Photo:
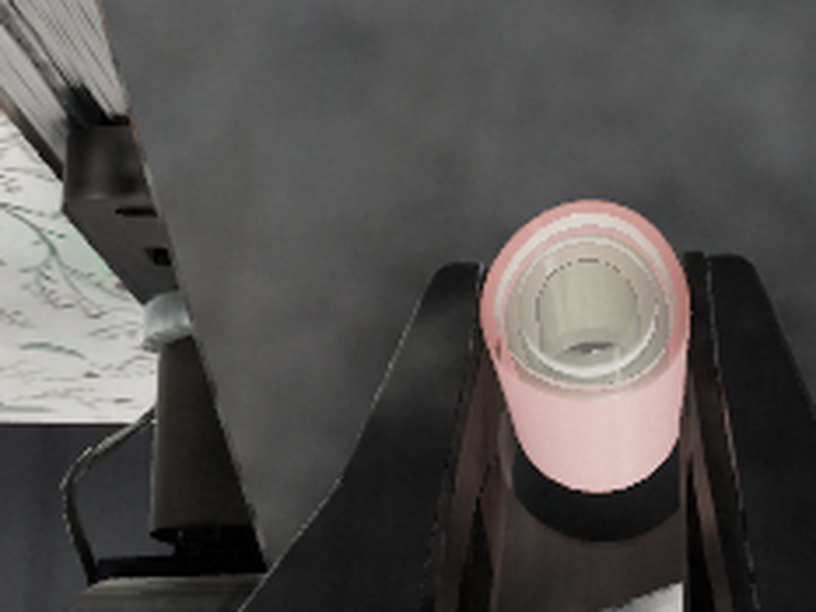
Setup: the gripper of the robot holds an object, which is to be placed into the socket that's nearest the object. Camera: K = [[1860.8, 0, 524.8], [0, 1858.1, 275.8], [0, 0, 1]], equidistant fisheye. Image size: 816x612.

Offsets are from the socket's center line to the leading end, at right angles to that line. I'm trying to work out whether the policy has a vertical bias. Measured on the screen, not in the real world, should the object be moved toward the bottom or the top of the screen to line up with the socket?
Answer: Bottom

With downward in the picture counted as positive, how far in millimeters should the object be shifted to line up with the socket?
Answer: +3 mm
